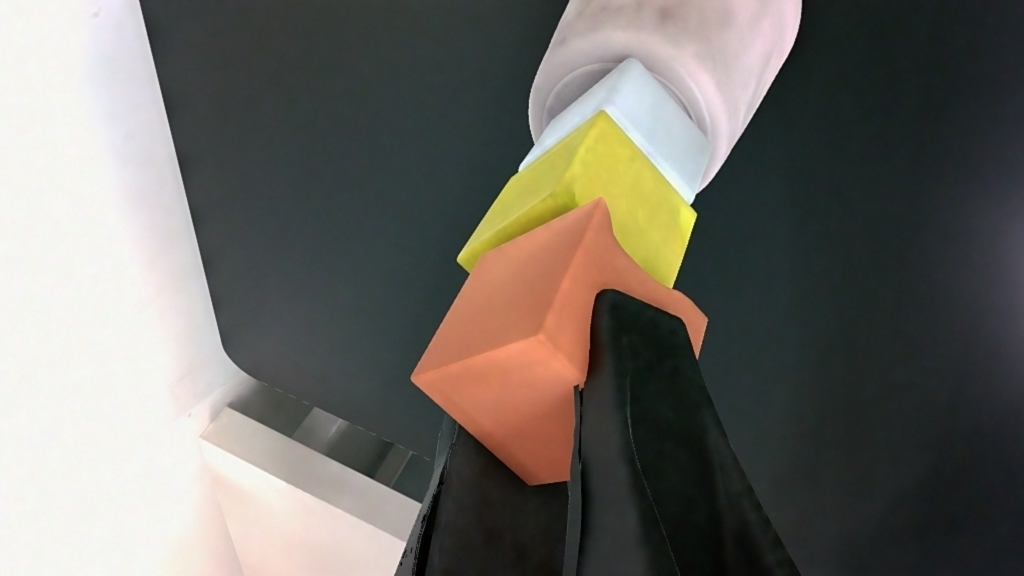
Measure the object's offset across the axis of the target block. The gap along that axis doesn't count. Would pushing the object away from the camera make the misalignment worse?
No
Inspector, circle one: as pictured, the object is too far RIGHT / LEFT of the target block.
Right
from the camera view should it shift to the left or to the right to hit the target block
to the left
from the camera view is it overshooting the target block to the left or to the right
to the right
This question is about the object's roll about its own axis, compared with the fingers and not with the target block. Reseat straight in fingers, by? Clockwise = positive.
-5°
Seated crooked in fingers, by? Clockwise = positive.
+5°
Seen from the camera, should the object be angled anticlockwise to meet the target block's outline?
Yes
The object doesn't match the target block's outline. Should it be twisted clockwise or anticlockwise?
anticlockwise
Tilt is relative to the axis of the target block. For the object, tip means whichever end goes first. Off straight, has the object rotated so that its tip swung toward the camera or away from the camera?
Toward the camera
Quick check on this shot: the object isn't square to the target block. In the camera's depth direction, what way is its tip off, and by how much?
Toward the camera, 2°
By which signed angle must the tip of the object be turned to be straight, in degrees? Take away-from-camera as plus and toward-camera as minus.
+2°
